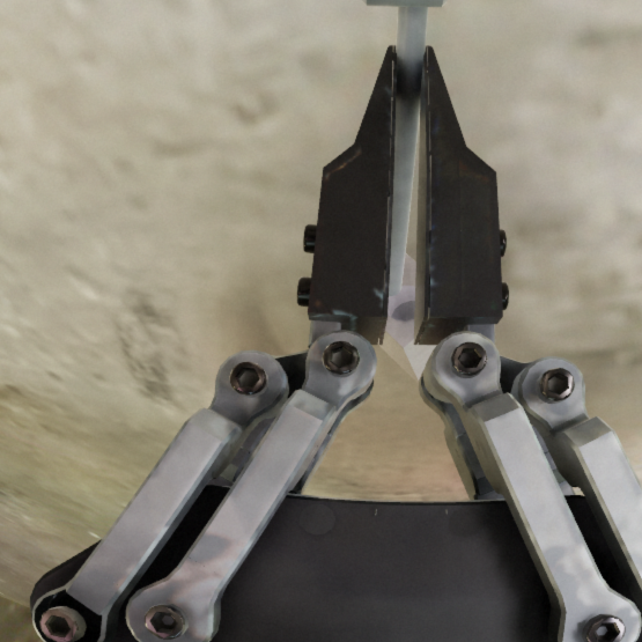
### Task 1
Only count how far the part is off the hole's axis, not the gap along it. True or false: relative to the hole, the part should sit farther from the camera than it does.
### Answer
False

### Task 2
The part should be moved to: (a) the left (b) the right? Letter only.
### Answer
b

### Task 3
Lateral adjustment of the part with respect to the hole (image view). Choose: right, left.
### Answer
Right

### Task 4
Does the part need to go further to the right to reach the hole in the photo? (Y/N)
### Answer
Y

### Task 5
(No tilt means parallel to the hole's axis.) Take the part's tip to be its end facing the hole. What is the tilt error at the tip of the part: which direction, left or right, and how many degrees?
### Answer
Left, 14°

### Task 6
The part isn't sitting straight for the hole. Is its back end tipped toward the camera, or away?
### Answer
Away

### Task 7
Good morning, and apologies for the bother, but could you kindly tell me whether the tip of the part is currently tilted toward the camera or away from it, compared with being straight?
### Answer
Toward

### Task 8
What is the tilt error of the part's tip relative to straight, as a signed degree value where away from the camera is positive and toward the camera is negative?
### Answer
-2°
